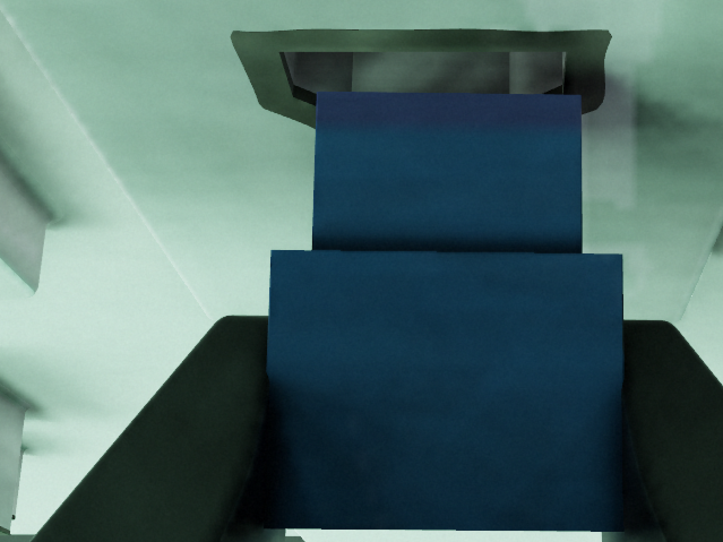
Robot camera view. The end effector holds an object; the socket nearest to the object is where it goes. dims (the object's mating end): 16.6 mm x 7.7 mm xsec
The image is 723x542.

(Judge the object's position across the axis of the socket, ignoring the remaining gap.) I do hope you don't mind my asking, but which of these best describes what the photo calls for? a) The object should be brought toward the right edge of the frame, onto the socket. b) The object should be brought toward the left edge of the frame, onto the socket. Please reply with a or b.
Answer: b
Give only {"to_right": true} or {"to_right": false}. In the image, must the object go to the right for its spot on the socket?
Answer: {"to_right": false}
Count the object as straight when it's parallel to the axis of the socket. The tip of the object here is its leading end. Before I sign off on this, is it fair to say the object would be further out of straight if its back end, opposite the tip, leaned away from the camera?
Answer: Yes
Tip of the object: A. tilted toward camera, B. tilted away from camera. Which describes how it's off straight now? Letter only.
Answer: A
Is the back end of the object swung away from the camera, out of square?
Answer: Yes
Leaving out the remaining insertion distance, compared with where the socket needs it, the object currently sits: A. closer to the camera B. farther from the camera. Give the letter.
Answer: A
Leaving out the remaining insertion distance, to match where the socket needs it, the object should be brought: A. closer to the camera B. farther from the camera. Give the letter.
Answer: B
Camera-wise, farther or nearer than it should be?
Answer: Nearer
